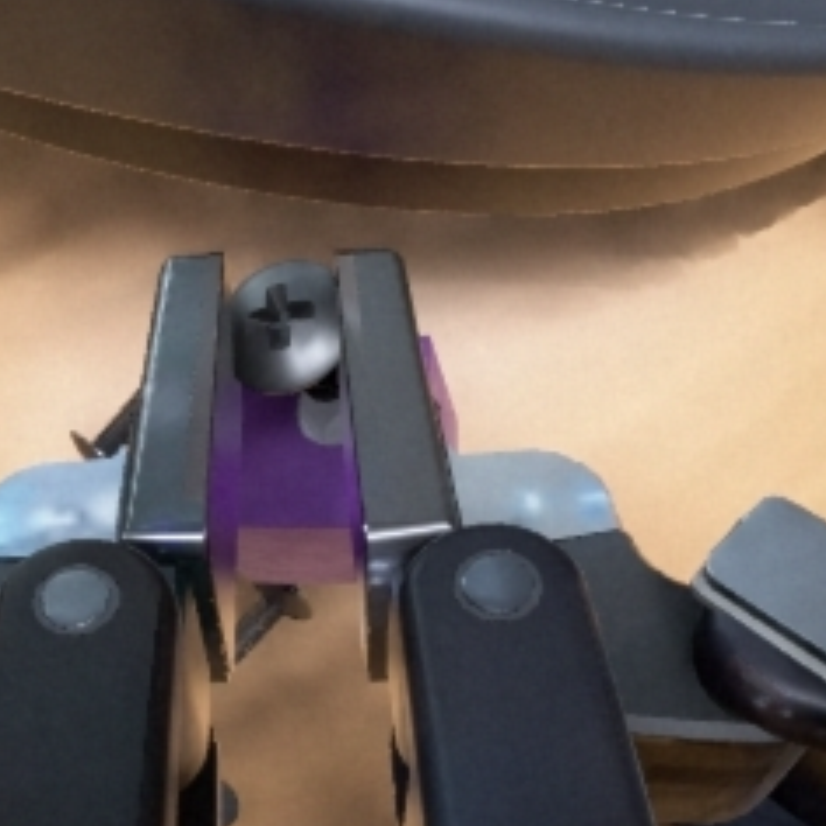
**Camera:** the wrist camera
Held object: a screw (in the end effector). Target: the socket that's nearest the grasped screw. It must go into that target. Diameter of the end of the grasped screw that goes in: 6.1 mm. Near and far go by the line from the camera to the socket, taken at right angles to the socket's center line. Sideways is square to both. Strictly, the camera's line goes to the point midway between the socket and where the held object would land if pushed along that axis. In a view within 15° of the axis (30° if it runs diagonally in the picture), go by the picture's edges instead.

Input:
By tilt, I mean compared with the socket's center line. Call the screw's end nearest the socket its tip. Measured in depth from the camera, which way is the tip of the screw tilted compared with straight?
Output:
Away from the camera
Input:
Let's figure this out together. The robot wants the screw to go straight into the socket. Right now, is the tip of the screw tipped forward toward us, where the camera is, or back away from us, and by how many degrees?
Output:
Back away from us, 5.2 degrees.
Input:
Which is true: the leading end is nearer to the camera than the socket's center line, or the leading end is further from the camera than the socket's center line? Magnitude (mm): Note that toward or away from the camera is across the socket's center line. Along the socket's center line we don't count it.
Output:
Nearer, 7.1 mm
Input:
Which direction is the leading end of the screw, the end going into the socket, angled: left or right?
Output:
right
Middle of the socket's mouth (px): (337, 407)
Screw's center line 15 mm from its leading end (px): (288, 329)
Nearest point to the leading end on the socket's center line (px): (300, 341)
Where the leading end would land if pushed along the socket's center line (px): (365, 443)
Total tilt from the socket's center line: 7.1°
